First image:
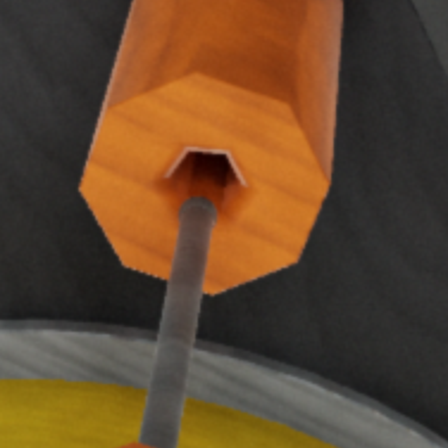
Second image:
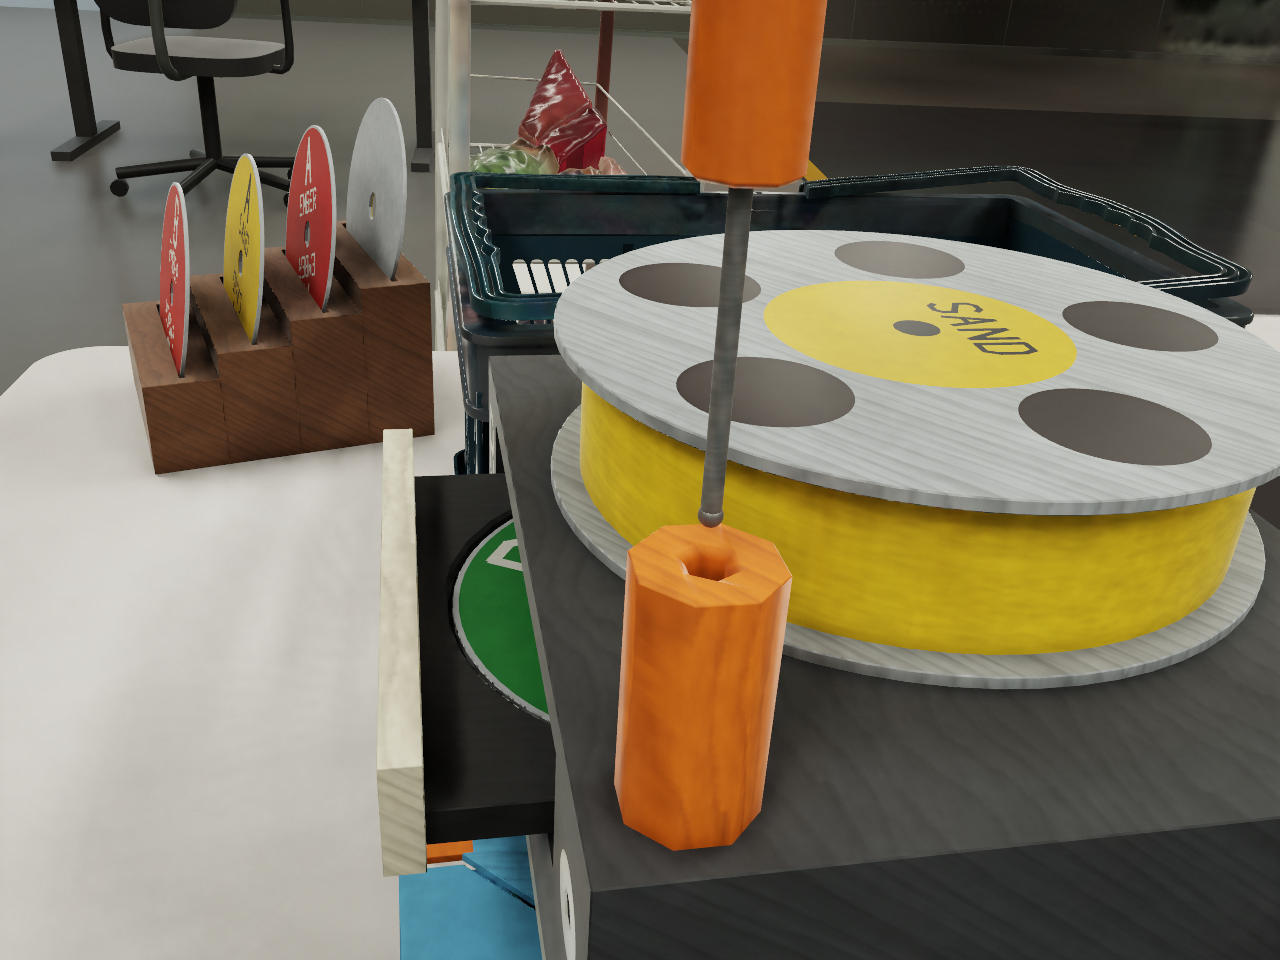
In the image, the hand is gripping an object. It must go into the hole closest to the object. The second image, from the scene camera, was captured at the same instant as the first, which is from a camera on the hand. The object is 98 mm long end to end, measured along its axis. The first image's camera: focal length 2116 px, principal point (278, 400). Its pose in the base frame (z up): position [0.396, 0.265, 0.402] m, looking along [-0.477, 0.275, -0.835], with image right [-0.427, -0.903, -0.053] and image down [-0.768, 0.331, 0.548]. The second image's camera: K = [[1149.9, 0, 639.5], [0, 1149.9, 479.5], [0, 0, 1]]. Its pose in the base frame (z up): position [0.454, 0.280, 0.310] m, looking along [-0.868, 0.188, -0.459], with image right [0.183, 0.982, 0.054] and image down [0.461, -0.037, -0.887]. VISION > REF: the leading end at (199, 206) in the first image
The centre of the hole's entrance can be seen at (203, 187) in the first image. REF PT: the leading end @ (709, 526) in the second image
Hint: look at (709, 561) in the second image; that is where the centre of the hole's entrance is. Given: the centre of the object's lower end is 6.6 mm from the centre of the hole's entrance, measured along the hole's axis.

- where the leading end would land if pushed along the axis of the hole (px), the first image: (205, 173)
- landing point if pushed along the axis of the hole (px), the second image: (705, 567)
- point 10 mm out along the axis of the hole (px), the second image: (715, 500)
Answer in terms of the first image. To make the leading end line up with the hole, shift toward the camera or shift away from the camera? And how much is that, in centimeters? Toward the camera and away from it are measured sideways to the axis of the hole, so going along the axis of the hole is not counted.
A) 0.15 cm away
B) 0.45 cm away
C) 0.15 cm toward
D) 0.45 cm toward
A
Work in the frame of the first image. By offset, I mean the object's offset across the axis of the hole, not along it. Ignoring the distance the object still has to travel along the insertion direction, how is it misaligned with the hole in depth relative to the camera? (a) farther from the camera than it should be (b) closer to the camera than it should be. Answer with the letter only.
b
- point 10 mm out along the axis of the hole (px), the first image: (194, 238)
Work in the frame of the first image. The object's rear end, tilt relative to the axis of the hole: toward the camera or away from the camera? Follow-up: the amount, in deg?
0.1° away
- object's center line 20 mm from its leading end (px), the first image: (179, 319)
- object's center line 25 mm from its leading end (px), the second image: (725, 357)
